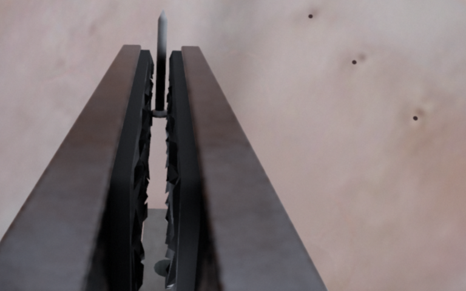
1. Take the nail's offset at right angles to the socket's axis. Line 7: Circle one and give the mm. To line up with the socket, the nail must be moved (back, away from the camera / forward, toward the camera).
Back, away from the camera, 1.5 mm

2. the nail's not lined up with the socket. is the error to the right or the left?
to the left
